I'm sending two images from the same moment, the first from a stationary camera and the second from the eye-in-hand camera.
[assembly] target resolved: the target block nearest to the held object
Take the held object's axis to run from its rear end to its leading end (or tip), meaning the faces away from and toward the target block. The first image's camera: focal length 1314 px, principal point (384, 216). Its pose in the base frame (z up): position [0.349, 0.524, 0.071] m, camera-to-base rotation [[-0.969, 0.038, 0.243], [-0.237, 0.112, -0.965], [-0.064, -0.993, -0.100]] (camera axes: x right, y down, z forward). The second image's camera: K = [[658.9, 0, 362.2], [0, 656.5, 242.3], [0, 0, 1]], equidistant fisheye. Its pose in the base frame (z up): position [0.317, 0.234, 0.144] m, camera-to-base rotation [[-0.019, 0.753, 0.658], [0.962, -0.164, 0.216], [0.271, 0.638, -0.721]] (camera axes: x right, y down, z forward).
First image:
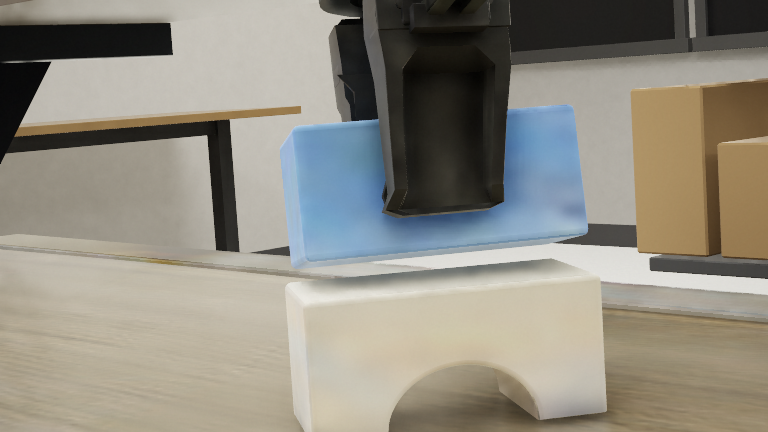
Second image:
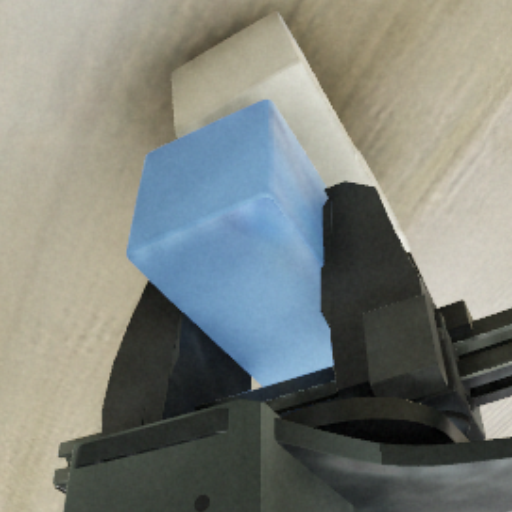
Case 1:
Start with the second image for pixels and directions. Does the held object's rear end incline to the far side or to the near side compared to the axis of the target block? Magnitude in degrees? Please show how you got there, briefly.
If it were straight, the held object would be seen about 40° from end-on
It's seen about 44° from end-on
Its rear end leans 44 - 40 = 4° to the far side, so its leading end points to the near side
So: Far side, 4 deg

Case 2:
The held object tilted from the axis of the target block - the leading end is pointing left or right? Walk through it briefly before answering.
Leading end at (277, 223)
20 mm back along its center line: (279, 294)
If it were straight, that would be at (295, 286)
The difference has a component of 17.8 px left
At about 5.1 px/mm, that's 17.8 / 5.1 = 3.5 mm
Its rear end leans asin(3.5 / 20) = 10° that way, so its leading end points right
So: Right

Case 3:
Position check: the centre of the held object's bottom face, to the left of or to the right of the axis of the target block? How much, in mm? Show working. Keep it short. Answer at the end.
Leading end at (277, 223), target block at (306, 200)
Gap along the axis ≈ 4.4 mm
Pushed straight on, it lands at (274, 211)
Its miss has a component of 34.6 px left
Scale that way ≈ 4.5 px/mm
Offset = 34.6 / 4.5 = 7.7 mm
So: Left, 7.7 mm

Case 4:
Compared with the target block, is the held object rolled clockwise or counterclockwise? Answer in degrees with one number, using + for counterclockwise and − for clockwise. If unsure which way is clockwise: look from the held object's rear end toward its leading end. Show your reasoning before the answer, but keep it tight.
Across its leading end, its midline runs from (221, 245) to (337, 199)
Matched to the target block, that would run from (221, 245) to (337, 199)
So it's rolled about 0°
So: 0
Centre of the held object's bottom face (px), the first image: (436, 252)
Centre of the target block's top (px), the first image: (438, 278)
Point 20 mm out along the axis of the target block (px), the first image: (432, 183)
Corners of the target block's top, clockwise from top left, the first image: (284, 282), (555, 257), (602, 273), (303, 302)
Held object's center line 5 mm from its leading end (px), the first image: (434, 229)
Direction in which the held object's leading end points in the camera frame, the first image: [0.11, 0.99, -0.08]
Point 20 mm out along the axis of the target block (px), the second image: (327, 258)
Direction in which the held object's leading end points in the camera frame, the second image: [-0.11, -0.72, 0.69]
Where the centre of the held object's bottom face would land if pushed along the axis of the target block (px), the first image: (438, 272)

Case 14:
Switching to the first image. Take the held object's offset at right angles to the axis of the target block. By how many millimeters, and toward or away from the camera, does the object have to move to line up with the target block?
7.7 mm toward the camera.
